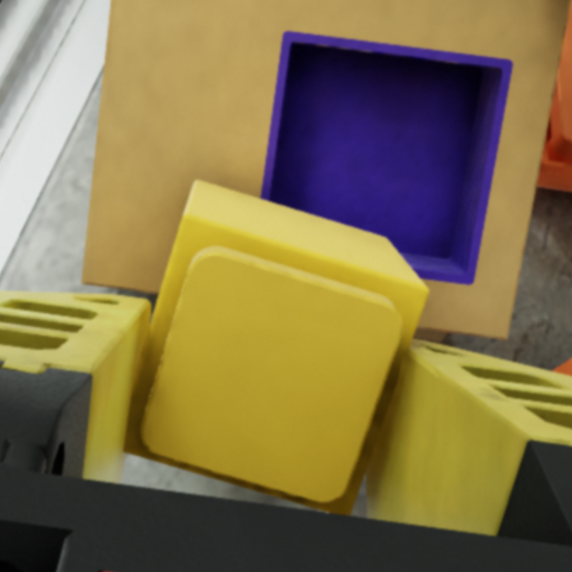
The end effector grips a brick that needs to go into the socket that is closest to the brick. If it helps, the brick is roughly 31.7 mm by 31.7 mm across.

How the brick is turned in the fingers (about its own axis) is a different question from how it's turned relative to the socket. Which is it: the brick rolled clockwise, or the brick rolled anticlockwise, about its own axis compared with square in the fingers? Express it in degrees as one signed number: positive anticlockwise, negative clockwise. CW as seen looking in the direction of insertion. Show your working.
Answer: Across its leading end, its midline runs from (165, 274) to (356, 332)
Square in the fingers, that would run from (162, 288) to (360, 317)
So it's rolled about 9° clockwise
So: -9
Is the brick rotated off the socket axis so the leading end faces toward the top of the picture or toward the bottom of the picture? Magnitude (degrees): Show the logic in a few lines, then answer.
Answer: Leading end at (261, 303)
30 mm back along its center line: (266, 353)
If it were straight, that would be at (262, 352)
The difference has a component of 0.3 px toward the bottom of the picture
At about 7.32 px/mm, that's 0.3 / 7.32 = 0.0 mm
Its tail end leans asin(0.0 / 30) = 0° that way
So: 0°
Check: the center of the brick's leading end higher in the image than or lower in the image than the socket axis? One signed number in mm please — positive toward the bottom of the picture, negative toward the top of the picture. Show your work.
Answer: Leading end at (261, 303), socket at (380, 160)
Gap along the axis ≈ 2.7 mm
Pushed straight in, it lands at (261, 299)
Its miss has a component of 140.0 px toward the bottom of the picture
Scale that way ≈ 6.25 px/mm
Offset = 140.0 / 6.25 = 22.4 mm
So: 22.4
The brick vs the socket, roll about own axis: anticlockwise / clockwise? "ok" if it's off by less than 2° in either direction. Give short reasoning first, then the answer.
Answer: Across its leading end, its midline runs from (165, 274) to (356, 332)
Matched to the socket, that would run from (162, 290) to (360, 316)
So it's rolled about 10° clockwise
So: clockwise
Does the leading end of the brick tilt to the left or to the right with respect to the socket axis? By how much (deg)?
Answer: 1° left
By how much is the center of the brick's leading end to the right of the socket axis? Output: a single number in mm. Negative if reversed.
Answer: -18.3
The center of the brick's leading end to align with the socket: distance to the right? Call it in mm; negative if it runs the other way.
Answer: 18.3
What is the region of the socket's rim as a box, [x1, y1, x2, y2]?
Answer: [262, 40, 503, 276]
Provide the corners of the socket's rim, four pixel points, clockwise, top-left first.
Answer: (291, 40), (503, 68), (466, 276), (262, 249)
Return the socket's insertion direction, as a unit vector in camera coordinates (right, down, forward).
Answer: [0.04, -0.21, 0.98]
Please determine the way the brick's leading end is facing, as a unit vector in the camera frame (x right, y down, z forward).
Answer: [0.02, -0.21, 0.98]
